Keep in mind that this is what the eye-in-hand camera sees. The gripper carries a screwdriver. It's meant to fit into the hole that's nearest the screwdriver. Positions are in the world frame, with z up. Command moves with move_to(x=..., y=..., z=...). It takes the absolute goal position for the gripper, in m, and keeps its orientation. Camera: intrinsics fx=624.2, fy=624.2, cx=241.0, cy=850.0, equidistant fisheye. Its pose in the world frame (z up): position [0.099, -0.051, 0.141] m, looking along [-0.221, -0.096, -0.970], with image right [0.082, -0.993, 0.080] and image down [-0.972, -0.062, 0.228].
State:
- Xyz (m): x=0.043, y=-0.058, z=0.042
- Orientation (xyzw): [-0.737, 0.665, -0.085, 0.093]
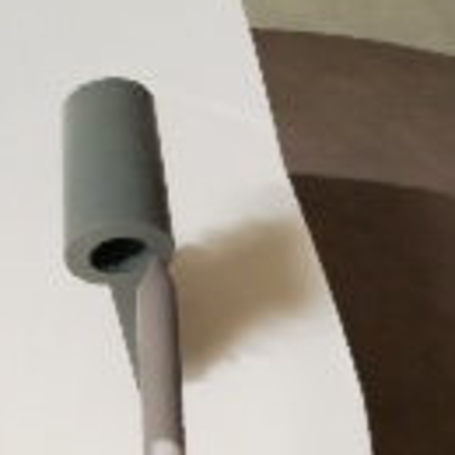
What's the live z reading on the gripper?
0.042 m

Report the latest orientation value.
[-0.737, 0.665, -0.085, 0.093]
